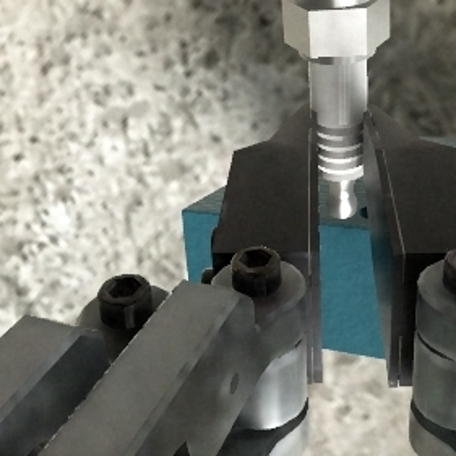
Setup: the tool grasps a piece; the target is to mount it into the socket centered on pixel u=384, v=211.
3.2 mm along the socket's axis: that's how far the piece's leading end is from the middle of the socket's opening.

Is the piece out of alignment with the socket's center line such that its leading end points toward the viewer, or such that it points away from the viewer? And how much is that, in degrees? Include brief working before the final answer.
If it were straight, the piece would be seen about 71° from end-on
It's seen about 56° from end-on
Its tail end leans 71 - 56 = 15° toward the viewer, so its leading end points away from the viewer
Answer: Away, 15°
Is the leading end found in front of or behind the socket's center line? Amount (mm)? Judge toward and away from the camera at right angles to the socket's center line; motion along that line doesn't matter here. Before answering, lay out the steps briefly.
Leading end at [342, 210], socket at [384, 211]
Gap along the axis ≈ 3.2 mm
Pushed straight in, it lands at [342, 225]
Its miss has a component of 12.7 px toward the viewer
Scale that way ≈ 1.62 px/mm
Offset = 12.7 / 1.62 = 7.8 mm
Answer: In front, 7.8 mm
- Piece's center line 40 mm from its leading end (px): [336, 17]
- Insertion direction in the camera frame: [0.05, 0.97, 0.22]
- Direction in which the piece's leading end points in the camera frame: [0.06, 0.88, 0.47]
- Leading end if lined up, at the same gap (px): [384, 197]
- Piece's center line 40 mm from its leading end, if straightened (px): [333, 7]
